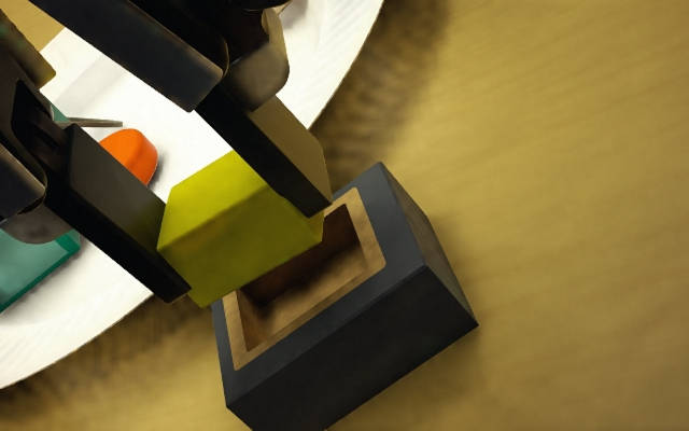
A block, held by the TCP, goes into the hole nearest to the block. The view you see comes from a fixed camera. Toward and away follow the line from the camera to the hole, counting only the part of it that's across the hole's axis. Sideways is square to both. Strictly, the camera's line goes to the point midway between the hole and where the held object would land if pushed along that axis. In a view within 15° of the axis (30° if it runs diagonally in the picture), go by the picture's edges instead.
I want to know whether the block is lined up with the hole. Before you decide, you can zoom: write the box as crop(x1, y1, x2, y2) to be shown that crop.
crop(120, 100, 430, 410)
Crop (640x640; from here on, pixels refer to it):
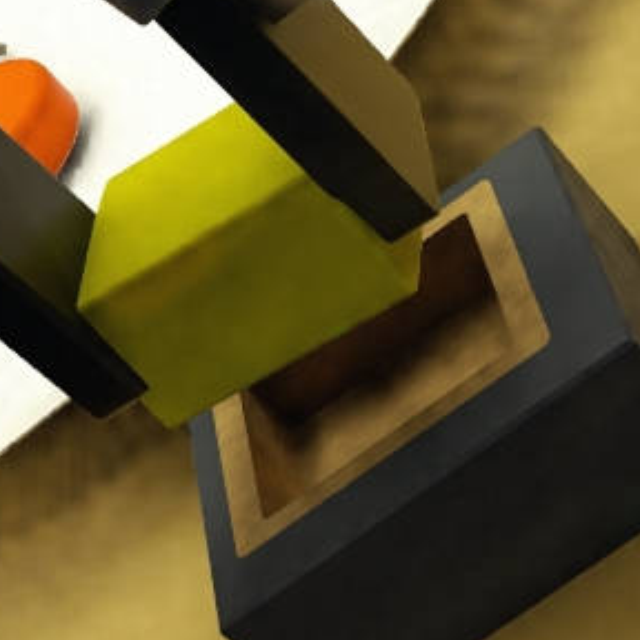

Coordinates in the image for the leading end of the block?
(304, 291)

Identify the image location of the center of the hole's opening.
(367, 360)

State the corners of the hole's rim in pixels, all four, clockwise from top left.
(236, 375), (465, 210), (515, 344), (263, 522)

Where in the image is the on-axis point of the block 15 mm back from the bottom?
(215, 190)

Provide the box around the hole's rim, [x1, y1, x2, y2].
[236, 210, 515, 522]

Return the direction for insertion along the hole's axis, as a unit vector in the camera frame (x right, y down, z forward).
[0.57, 0.64, 0.52]

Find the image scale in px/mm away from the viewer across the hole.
4.9

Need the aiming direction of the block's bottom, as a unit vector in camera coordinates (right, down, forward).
[0.58, 0.70, 0.43]

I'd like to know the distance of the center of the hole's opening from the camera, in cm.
25.2 cm

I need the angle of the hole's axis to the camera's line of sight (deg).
58°

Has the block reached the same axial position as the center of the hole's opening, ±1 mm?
No

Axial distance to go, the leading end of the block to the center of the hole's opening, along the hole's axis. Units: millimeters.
11.2 mm

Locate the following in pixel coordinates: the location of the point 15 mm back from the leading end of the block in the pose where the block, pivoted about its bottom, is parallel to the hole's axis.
(214, 198)

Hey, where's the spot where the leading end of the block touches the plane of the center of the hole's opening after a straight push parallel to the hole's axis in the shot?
(368, 357)

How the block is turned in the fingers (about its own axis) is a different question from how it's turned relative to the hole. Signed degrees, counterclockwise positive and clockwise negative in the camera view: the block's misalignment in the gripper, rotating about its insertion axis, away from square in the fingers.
-5°

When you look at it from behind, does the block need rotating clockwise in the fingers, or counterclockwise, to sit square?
counterclockwise

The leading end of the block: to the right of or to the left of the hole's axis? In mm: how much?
Right, 0.3 mm

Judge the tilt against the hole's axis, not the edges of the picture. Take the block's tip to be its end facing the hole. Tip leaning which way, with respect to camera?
Toward the camera.

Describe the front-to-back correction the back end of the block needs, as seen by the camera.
Leaning toward the camera

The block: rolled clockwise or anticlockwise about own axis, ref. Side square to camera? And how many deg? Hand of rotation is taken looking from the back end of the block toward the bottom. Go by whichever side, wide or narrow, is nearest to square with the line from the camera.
Clockwise, 26°

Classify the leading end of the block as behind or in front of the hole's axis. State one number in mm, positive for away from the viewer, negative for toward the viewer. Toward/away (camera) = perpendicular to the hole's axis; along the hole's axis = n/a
0.4

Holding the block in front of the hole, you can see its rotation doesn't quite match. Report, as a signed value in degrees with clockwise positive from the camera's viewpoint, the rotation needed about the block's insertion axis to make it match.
-12 degrees

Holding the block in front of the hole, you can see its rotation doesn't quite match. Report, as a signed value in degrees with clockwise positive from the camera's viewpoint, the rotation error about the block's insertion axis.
+12 degrees
